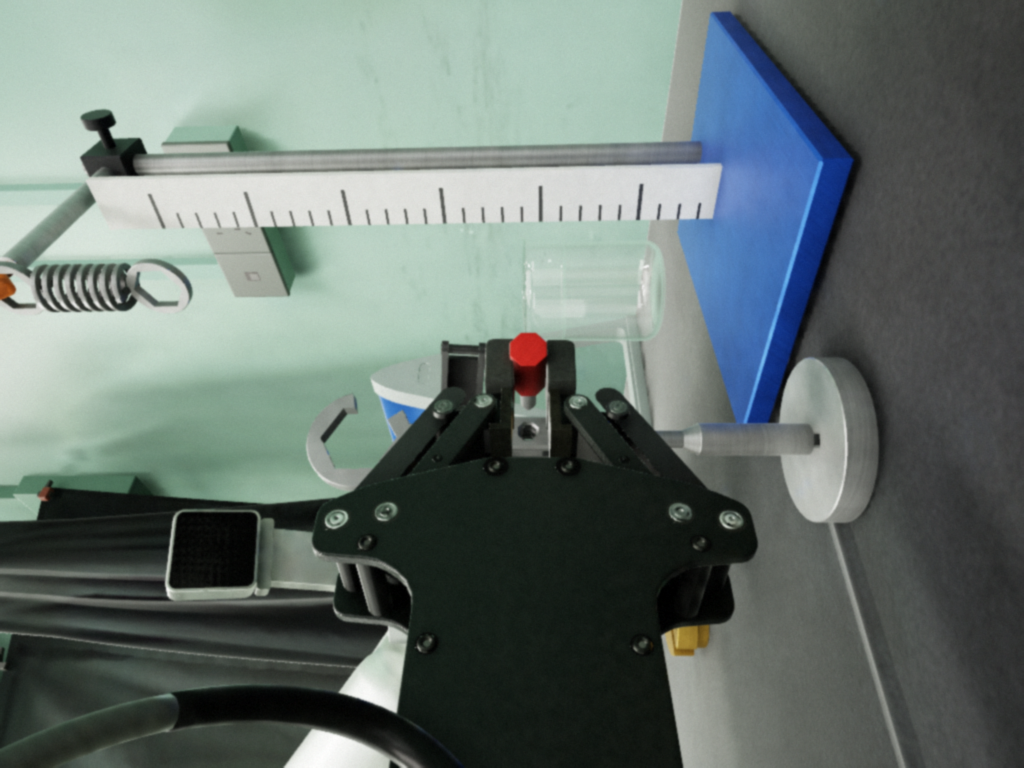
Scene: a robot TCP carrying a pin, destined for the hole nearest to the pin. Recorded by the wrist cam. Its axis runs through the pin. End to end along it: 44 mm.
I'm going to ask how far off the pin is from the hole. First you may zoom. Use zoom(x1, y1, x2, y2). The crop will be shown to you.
zoom(460, 370, 570, 480)
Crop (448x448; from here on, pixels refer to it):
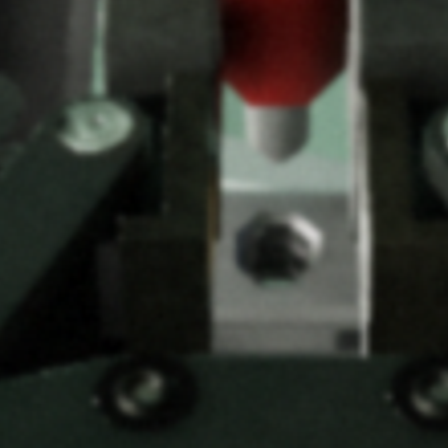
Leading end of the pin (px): (278, 149)
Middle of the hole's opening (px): (277, 249)
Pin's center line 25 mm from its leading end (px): (278, 26)
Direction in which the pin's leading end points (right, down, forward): [0.02, 0.39, 0.92]
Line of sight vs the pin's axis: 21°
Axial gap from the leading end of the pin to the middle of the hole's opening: 8.6 mm
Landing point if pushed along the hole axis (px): (277, 196)
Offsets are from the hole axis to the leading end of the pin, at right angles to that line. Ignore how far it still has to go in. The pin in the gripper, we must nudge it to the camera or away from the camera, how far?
To the camera, 4.9 mm.
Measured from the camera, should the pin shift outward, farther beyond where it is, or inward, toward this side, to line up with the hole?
Inward
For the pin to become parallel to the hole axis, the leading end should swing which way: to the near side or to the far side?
Near side
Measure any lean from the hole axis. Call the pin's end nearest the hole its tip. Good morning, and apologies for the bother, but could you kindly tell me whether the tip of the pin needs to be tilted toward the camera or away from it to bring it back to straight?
Toward
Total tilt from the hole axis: 6°
